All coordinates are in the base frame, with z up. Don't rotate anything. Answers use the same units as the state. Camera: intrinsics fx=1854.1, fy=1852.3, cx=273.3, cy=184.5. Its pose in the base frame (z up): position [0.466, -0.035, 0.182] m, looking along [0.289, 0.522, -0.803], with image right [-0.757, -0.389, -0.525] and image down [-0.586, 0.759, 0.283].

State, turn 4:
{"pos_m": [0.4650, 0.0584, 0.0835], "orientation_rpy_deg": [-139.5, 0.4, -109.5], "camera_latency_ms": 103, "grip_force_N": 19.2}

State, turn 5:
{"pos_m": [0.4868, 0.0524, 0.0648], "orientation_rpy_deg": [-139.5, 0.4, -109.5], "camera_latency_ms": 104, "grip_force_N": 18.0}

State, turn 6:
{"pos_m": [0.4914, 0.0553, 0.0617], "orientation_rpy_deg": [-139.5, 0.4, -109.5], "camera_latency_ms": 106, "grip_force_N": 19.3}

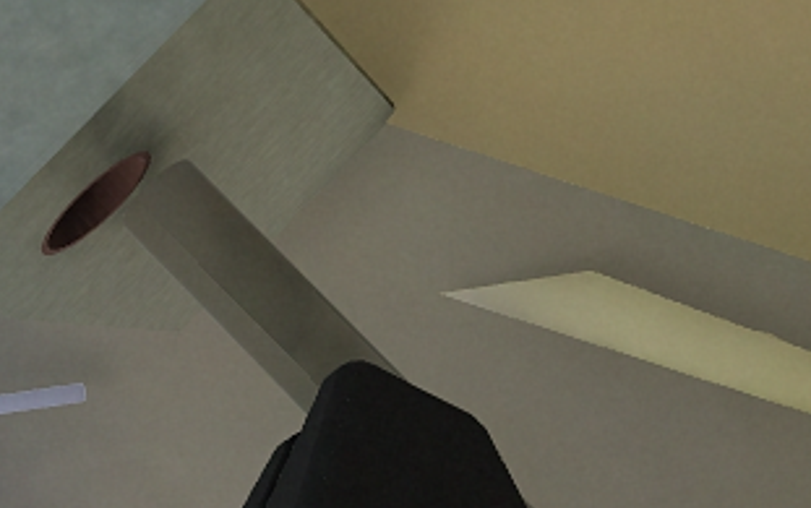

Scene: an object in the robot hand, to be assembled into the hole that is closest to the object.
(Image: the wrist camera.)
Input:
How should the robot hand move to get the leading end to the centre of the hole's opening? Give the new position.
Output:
[0.4936, 0.0567, 0.0663]
